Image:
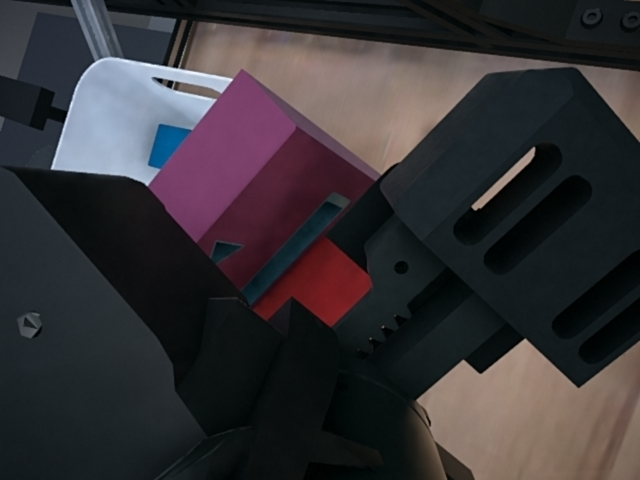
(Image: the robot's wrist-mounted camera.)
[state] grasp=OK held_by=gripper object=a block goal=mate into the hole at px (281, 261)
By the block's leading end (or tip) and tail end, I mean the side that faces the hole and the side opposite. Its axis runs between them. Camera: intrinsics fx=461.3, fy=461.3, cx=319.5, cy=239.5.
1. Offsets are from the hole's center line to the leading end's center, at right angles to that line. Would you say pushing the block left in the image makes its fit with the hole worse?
No

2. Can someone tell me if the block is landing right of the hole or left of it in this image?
It's landing right of it.

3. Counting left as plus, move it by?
1.5 mm

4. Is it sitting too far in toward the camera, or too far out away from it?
Too far out away from it

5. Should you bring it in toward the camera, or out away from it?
In toward the camera
